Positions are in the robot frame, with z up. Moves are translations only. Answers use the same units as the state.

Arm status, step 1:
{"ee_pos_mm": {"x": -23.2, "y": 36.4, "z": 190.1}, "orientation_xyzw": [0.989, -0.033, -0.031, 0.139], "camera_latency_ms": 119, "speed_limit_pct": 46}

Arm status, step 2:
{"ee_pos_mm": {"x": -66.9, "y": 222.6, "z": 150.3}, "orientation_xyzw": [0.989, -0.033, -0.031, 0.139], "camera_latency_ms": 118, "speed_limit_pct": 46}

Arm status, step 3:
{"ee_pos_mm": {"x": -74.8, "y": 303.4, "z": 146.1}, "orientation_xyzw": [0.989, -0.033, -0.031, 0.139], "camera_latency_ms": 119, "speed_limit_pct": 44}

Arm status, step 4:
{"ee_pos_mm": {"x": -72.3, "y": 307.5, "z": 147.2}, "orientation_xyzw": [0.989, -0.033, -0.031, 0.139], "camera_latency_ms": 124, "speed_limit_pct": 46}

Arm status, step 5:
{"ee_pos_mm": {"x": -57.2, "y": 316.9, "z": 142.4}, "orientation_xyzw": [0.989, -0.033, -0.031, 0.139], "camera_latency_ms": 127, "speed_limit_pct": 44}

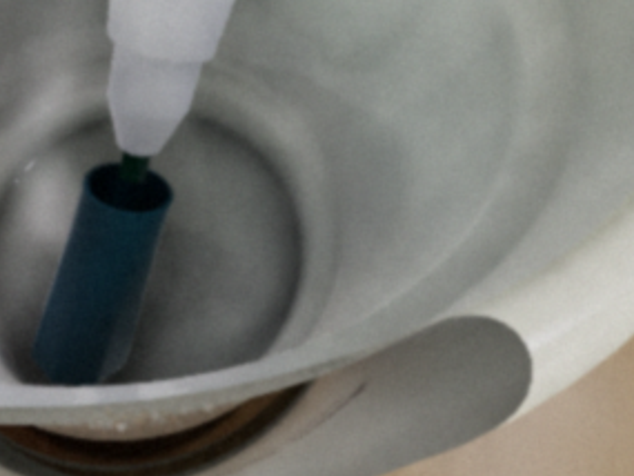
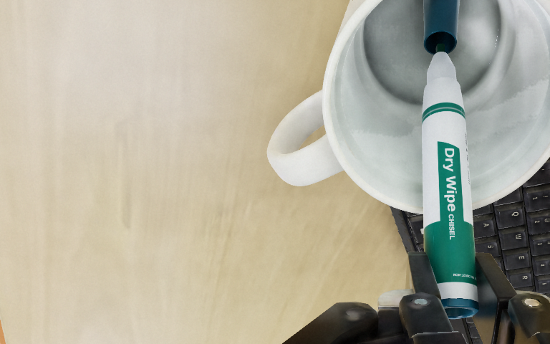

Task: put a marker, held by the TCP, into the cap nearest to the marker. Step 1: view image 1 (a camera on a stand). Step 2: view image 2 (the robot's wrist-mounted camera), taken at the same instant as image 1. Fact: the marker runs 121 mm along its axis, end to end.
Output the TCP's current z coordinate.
142.4
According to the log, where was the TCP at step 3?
{"x": -74.8, "y": 303.4, "z": 146.1}
